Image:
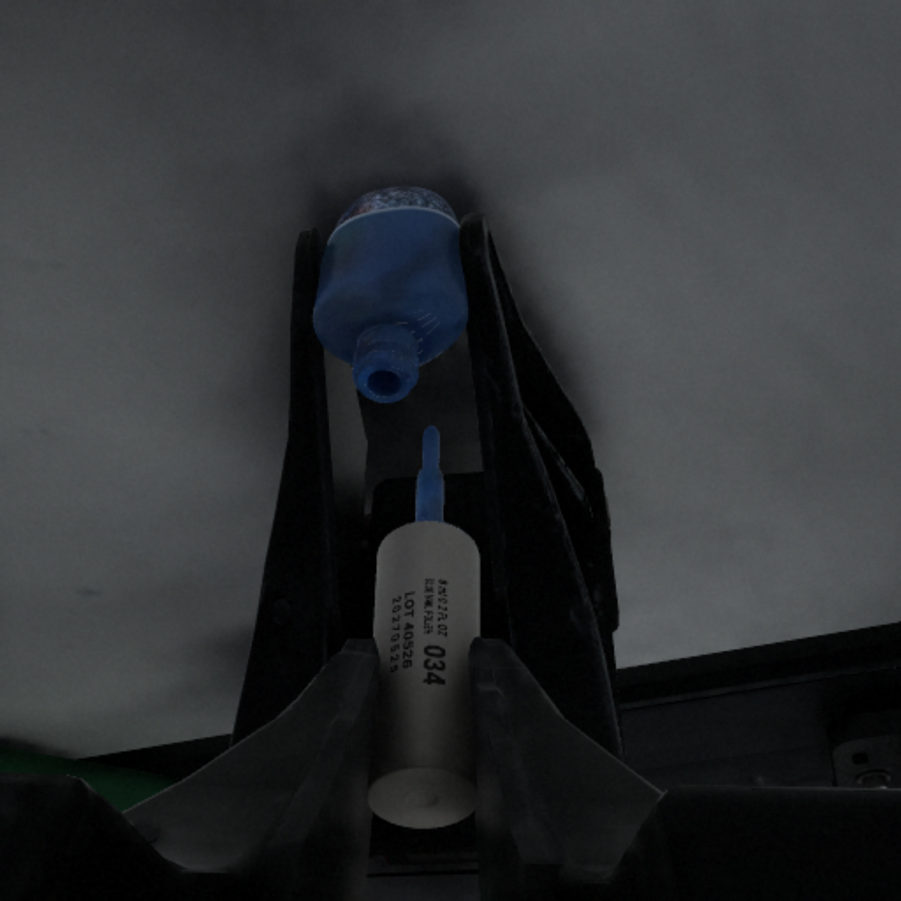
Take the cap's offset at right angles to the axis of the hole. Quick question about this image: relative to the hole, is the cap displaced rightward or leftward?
It's displaced rightward.
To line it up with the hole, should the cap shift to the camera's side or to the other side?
the camera's side
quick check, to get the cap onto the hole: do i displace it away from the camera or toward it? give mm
toward the camera, 5.5 mm
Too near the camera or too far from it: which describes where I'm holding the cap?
Too far from it.
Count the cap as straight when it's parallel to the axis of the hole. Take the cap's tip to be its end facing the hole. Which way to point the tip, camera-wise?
Toward the camera.
